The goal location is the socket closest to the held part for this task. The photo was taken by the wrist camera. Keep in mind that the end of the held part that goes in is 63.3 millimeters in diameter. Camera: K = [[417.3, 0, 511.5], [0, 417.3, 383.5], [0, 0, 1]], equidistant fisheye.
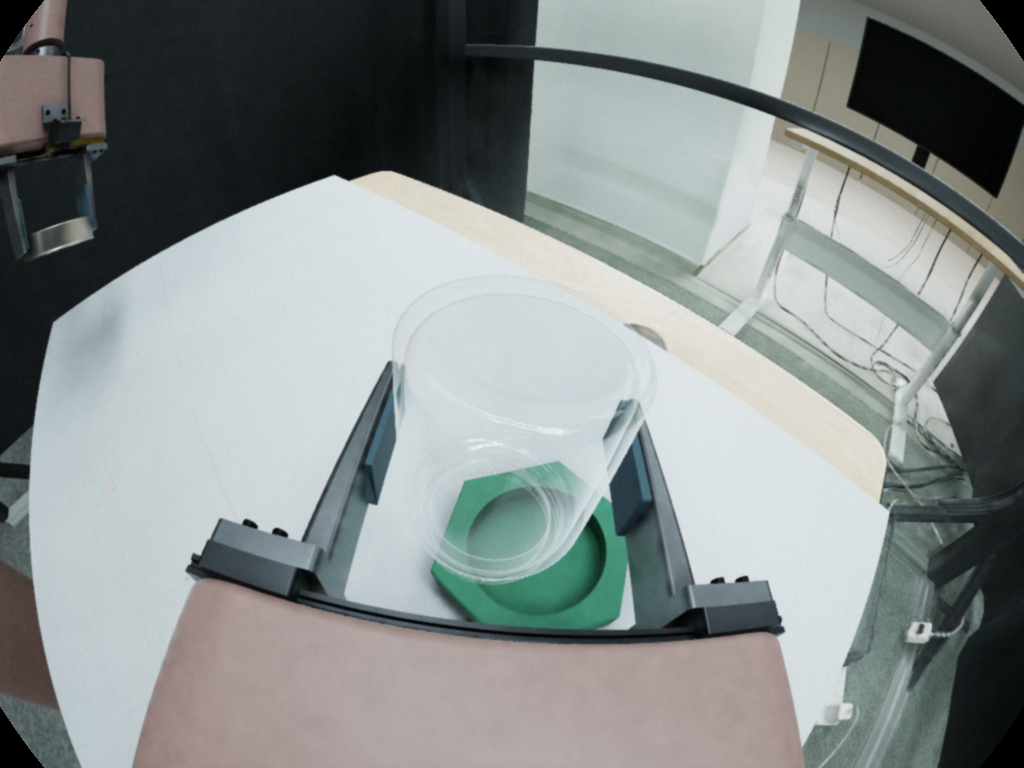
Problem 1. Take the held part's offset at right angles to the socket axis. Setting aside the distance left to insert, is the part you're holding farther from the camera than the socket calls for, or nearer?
Farther
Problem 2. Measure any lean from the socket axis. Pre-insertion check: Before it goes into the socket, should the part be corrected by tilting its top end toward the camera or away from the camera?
Its top end should be tilted 7° toward the camera.
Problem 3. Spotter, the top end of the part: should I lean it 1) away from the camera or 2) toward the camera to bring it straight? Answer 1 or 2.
2
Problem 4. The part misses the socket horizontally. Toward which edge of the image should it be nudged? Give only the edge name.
right
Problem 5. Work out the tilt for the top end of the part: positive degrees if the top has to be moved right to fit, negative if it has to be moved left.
-6°
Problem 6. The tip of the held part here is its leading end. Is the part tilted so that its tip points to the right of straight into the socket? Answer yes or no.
no
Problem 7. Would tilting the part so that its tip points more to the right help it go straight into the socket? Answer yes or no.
yes
